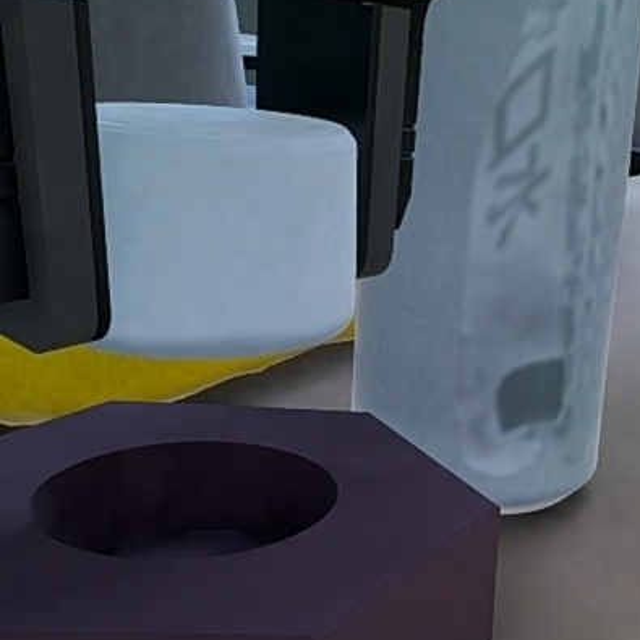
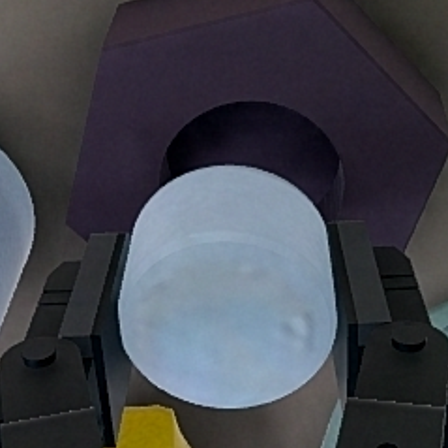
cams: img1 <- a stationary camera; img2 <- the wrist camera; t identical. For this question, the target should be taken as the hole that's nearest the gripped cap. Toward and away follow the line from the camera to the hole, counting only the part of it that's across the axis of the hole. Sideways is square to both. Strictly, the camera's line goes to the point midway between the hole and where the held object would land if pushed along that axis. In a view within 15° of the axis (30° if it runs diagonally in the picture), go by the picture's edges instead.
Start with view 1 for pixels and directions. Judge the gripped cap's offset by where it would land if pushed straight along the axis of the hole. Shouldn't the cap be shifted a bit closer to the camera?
Yes
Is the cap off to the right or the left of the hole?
It's off to the right.
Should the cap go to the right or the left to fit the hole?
It should go to the left.
